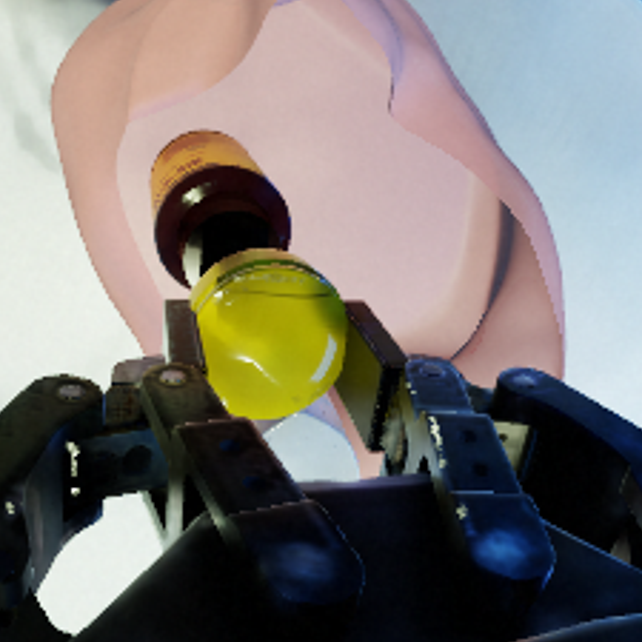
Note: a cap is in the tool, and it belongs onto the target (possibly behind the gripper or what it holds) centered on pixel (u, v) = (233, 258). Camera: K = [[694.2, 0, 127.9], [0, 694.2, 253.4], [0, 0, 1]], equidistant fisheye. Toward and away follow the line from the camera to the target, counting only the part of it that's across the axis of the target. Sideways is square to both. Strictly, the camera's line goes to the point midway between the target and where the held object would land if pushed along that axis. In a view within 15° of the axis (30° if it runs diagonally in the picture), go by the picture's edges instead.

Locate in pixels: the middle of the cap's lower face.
x=259, y=325
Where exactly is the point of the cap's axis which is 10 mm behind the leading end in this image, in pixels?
x=267, y=340
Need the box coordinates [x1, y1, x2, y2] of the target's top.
[184, 210, 282, 304]
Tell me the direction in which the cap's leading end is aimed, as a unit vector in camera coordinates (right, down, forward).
[-0.01, -0.27, 0.96]
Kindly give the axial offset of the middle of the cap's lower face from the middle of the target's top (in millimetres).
47.6
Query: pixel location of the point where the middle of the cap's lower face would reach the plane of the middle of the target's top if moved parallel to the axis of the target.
x=234, y=260
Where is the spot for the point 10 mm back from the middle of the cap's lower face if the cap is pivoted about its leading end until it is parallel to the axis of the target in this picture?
x=266, y=343
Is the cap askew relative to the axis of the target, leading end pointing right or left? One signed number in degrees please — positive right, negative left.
-2.7
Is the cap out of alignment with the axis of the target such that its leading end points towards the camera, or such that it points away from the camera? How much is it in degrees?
3.3° away
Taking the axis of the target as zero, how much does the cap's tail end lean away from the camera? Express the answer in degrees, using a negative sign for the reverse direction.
-3.3
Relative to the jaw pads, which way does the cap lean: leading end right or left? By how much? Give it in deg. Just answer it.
0.6° left
